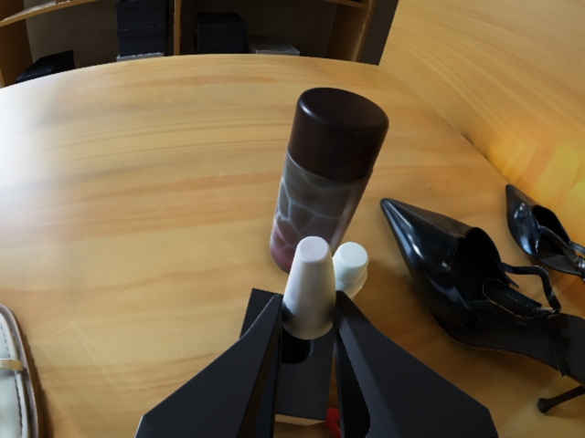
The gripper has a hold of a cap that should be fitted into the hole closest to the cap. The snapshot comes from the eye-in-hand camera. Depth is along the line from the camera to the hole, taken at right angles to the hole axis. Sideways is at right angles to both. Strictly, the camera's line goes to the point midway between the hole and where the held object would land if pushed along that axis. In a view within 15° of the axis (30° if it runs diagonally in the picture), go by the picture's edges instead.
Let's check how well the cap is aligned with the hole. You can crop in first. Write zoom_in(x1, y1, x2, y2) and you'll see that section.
zoom_in(200, 200, 410, 410)
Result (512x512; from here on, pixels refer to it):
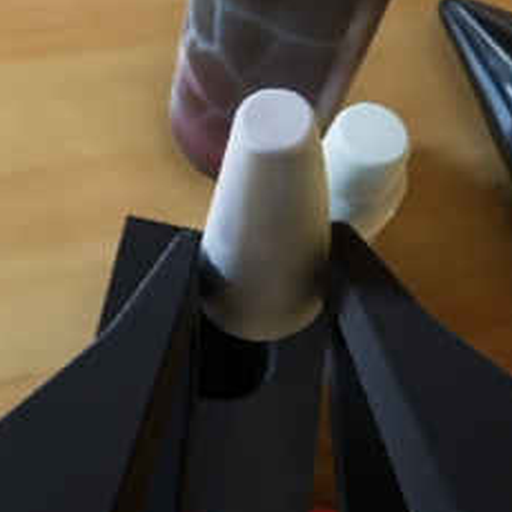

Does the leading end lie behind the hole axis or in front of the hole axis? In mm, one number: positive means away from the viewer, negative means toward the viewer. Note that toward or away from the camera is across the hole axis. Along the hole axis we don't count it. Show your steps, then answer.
Leading end at [261, 282], hole at [217, 346]
Gap along the axis ≈ 22.7 mm
Pushed straight in, it lands at [238, 326]
Its miss has a component of 27.1 px away from the viewer
Scale that way ≈ 4.54 px/mm
Offset = 27.1 / 4.54 = 6.0 mm
Final answer: +6.0

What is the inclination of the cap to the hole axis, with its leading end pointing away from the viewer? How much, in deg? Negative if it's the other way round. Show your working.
If it were straight, the cap would be seen about 27° from end-on
It's seen about 18° from end-on
Its upper end leans 27 - 18 = 9° toward the viewer, so its leading end points away from the viewer
Final answer: +9

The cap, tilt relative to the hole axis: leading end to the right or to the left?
Right
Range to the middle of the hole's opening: 14.8 cm
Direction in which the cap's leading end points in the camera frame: [0.01, 0.60, 0.80]
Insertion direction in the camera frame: [-0.16, 0.67, 0.73]
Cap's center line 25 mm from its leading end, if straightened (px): [295, 214]
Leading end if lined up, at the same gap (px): [237, 305]
